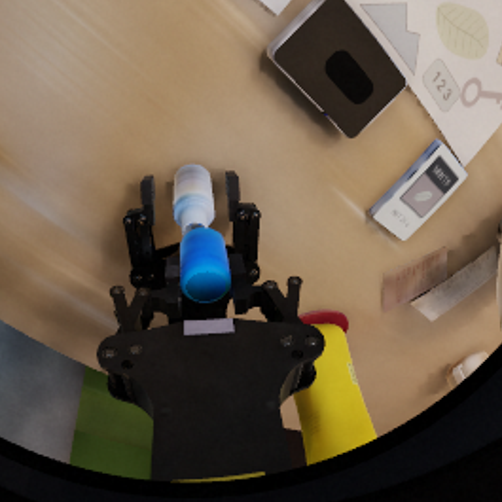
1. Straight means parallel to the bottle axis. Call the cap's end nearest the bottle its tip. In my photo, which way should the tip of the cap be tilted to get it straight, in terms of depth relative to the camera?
Toward the camera
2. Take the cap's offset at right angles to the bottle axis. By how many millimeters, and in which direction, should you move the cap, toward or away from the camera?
4.3 mm toward the camera
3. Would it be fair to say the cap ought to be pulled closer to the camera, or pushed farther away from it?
pulled
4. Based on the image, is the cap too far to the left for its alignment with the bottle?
No
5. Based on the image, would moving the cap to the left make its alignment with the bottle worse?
No
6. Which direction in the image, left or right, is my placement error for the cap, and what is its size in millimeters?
Right, 4.3 mm
